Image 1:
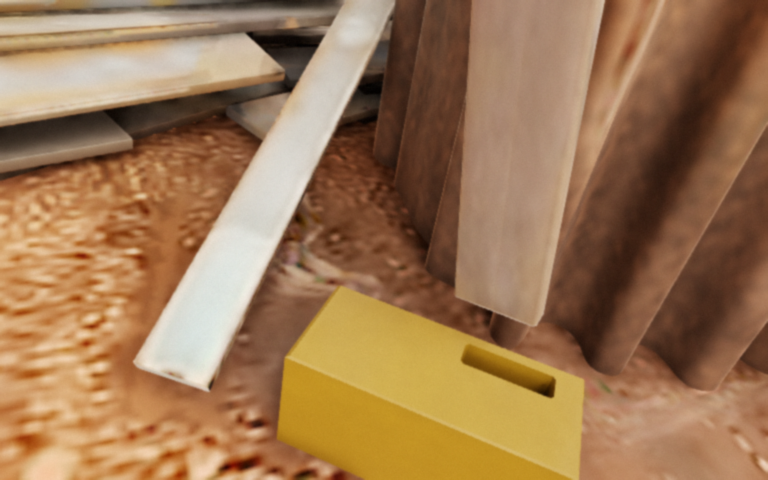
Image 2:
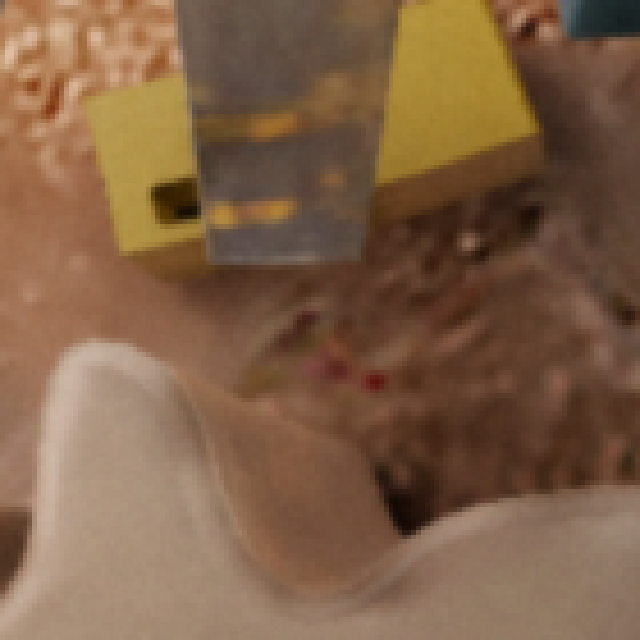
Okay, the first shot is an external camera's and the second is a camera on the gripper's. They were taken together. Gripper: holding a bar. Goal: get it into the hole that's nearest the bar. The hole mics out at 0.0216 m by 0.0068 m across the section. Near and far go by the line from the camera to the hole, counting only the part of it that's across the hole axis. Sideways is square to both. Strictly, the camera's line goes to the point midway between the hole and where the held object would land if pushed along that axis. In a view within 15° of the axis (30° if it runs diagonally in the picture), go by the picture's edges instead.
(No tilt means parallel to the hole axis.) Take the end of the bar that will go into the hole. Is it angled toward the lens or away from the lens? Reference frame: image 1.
Away from the lens

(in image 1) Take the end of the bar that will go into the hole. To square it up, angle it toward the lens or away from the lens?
Toward the lens

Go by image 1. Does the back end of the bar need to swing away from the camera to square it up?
Yes

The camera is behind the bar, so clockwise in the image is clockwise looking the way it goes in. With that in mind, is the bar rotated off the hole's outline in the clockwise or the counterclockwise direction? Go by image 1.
It's rotated off in the clockwise direction.

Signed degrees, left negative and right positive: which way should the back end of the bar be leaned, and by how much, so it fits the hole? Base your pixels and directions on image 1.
+10°

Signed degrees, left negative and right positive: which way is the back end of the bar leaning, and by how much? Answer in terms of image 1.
-10°

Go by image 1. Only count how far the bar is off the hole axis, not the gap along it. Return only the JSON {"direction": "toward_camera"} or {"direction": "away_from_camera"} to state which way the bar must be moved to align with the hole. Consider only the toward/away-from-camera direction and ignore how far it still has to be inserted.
{"direction": "toward_camera"}

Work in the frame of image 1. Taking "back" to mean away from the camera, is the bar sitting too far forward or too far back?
too far back

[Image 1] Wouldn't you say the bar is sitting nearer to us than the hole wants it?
No

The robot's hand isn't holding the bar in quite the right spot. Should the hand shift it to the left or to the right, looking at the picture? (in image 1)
It should shift it to the right.

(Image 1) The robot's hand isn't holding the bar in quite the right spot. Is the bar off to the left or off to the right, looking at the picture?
It's off to the left.

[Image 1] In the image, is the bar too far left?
Yes
